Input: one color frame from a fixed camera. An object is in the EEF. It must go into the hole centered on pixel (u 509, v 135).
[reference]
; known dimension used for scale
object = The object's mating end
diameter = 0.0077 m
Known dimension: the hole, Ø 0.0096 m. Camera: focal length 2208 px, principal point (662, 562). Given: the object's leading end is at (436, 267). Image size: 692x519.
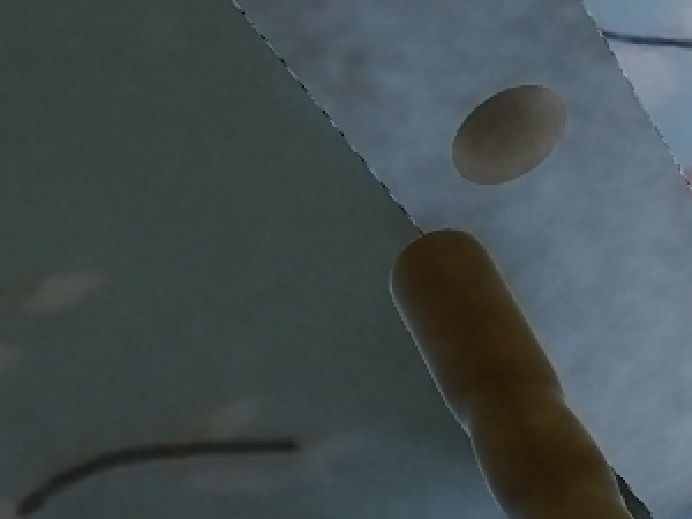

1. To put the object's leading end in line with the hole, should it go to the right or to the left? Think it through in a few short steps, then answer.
Leading end at (436, 267), hole at (509, 135)
Gap along the axis ≈ 8.9 mm
Pushed straight in, it lands at (387, 187)
Its miss has a component of 130.7 px to the left
Scale that way ≈ 13.23 px/mm
Offset = 130.7 / 13.23 = 9.9 mm
Answer: Right
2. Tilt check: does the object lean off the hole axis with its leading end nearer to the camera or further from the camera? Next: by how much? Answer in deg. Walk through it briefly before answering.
If it were straight, the object would be seen about 51° from end-on
It's seen about 38° from end-on
Its back end leans 51 - 38 = 13° nearer to the camera, so its leading end points further from the camera
Answer: 13 degrees further
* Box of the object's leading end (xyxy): [385, 222, 487, 312]
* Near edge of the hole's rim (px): (487, 98)
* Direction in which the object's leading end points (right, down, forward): [-0.36, -0.64, 0.68]
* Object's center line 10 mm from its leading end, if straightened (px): (495, 363)
